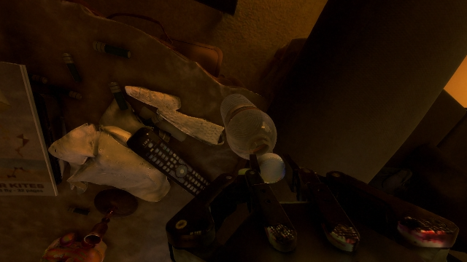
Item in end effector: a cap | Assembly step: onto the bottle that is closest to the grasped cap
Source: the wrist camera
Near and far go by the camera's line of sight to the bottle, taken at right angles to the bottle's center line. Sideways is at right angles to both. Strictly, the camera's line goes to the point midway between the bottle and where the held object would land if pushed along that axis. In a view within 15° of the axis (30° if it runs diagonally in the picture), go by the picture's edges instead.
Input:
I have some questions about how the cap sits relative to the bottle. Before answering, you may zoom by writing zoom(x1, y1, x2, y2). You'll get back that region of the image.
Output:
zoom(220, 100, 320, 200)
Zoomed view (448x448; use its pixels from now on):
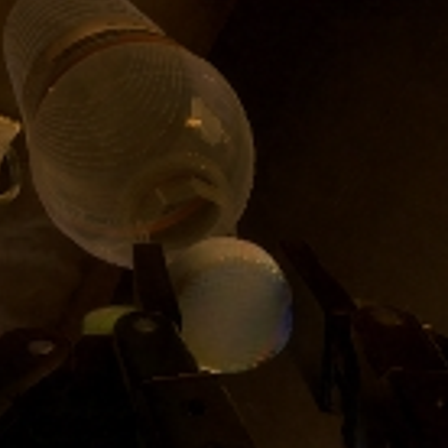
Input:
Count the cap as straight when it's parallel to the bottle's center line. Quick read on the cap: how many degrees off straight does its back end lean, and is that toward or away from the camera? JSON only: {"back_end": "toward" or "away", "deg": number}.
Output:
{"back_end": "toward", "deg": 12}
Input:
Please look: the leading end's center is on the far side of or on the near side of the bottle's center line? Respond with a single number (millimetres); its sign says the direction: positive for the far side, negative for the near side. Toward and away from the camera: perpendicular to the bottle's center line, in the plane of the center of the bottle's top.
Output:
12.1
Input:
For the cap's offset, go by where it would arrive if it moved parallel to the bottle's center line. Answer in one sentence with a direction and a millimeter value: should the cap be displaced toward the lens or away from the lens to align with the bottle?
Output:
It should be displaced 12.1 mm toward the lens.
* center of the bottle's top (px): [190, 234]
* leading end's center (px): [221, 295]
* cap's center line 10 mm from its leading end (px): [230, 317]
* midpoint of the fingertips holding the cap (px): [217, 279]
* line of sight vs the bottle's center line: 36°
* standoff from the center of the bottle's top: 9.6 mm
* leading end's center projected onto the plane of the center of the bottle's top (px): [207, 272]
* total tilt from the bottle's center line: 13°
